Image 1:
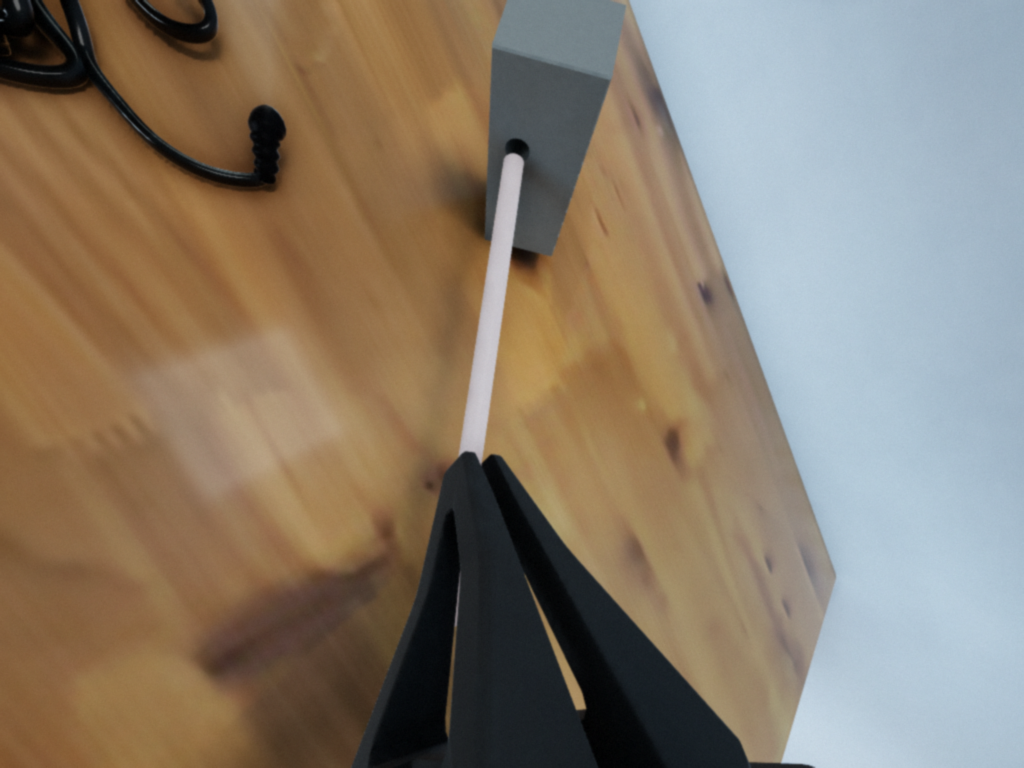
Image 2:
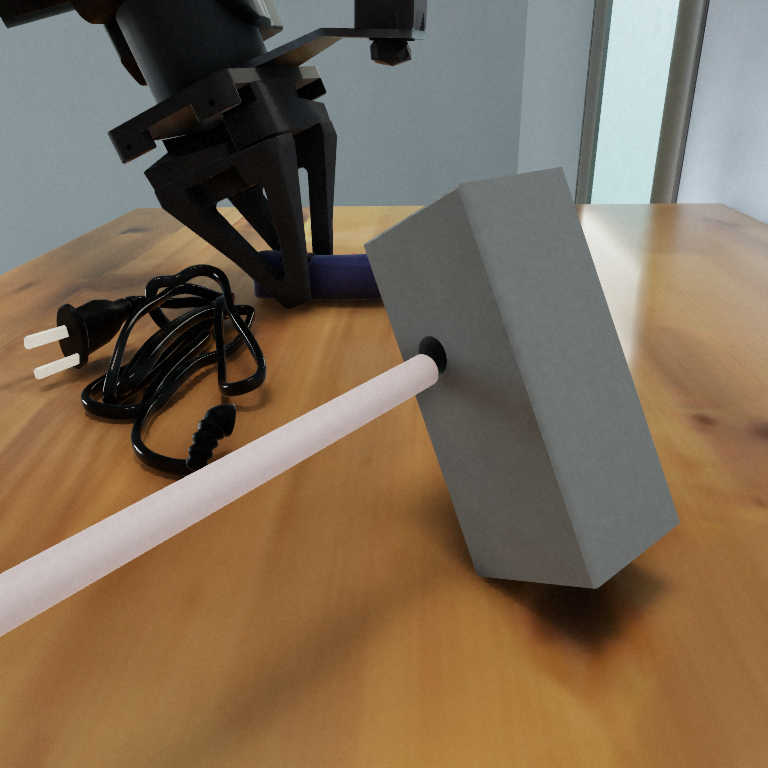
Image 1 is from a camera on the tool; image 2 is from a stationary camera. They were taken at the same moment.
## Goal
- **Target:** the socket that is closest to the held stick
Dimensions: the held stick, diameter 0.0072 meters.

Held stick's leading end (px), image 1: [513, 160]
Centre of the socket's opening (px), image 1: [517, 150]
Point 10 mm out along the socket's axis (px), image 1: [511, 172]
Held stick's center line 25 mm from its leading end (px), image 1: [504, 223]
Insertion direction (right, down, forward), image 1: [0.22, -0.93, 0.28]
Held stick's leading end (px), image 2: [426, 369]
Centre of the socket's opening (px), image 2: [432, 355]
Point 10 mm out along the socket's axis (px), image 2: [397, 368]
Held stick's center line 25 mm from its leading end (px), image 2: [344, 414]
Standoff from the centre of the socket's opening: 2.3 mm
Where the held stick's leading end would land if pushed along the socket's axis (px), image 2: [434, 366]
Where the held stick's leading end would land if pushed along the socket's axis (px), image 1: [515, 155]
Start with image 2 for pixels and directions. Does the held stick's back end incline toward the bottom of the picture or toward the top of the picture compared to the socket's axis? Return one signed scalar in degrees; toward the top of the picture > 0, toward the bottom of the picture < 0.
-6
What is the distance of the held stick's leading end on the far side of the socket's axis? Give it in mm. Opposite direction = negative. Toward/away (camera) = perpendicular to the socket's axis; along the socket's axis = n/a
0.6
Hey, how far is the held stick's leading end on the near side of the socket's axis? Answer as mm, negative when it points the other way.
-0.6
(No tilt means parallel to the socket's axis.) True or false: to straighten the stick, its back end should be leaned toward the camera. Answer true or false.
false
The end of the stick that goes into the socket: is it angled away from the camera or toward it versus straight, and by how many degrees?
Away from the camera, 6°
